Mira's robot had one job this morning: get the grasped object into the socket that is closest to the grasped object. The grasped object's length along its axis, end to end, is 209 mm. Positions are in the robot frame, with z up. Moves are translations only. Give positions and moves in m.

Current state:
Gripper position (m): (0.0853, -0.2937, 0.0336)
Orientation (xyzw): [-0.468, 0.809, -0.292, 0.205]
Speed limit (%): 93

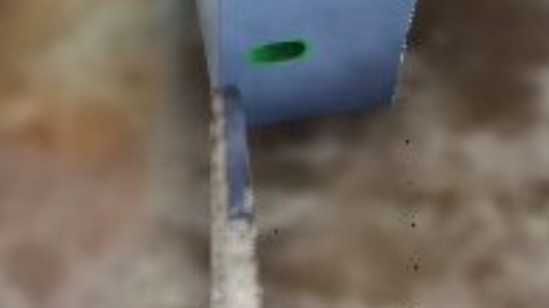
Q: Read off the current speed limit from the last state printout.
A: 93%

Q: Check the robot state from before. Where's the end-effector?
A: (0.0853, -0.2937, 0.0336)
